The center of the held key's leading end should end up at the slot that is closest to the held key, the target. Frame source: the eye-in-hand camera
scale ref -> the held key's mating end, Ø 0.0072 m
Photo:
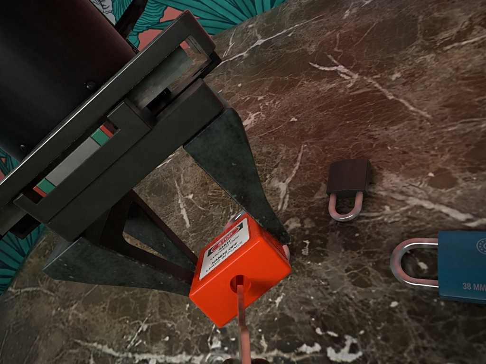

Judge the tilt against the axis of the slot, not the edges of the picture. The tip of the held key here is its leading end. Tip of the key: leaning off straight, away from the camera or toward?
Toward

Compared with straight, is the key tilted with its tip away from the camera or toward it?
It's tilted with its tip toward the camera.
